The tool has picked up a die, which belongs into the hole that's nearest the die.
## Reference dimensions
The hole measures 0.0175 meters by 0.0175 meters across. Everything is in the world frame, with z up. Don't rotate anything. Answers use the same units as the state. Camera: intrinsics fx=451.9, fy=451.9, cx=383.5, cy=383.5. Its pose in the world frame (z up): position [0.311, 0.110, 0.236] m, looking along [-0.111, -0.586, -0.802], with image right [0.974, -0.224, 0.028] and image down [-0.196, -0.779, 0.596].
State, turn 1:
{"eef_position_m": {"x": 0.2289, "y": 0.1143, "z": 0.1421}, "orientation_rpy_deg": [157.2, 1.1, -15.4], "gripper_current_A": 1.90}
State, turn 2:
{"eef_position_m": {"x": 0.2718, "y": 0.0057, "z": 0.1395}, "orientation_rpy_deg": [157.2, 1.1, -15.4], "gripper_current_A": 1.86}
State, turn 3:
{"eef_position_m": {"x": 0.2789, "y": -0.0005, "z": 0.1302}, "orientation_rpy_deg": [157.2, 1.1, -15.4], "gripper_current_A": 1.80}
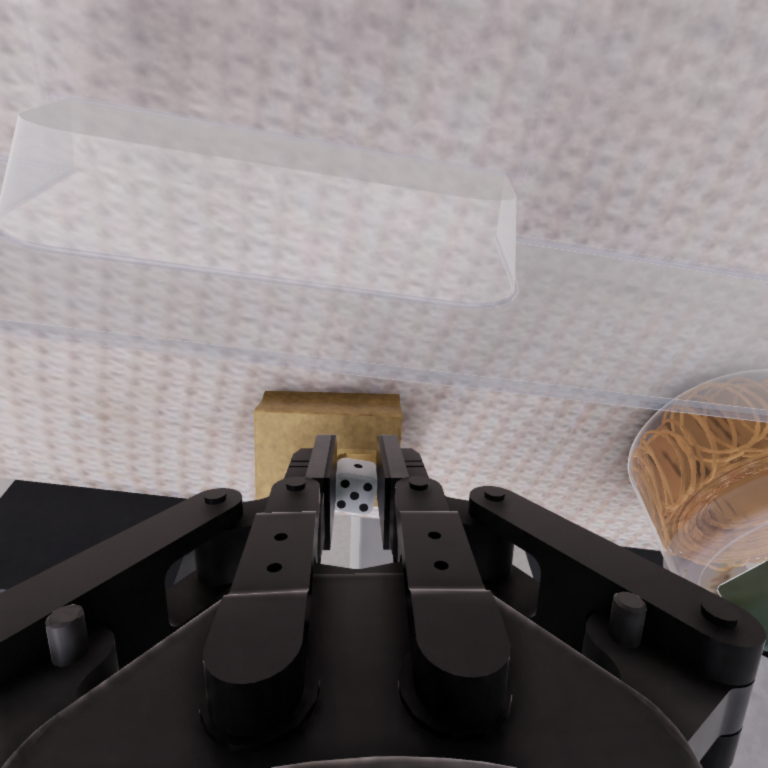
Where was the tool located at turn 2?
{"x": 0.2718, "y": 0.0057, "z": 0.1395}

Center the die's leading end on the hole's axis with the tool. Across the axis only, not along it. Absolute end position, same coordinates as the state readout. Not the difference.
{"x": 0.2779, "y": -0.0055, "z": 0.1323}
